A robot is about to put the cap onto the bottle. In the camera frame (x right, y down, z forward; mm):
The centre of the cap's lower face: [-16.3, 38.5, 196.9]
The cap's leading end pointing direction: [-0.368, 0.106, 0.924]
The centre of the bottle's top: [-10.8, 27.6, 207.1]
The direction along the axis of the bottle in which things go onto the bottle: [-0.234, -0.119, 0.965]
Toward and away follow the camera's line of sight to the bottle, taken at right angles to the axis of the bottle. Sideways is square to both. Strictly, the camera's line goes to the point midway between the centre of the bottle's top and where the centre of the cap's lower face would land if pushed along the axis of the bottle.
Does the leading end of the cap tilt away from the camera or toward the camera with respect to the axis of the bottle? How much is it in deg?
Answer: Away, 7°
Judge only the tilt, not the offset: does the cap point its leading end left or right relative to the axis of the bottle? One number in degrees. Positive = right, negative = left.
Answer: -14
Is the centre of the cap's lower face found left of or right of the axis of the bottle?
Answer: Left
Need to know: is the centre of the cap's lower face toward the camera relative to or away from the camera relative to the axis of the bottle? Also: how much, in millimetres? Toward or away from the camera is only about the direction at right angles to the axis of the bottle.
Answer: Away, 4.3 mm
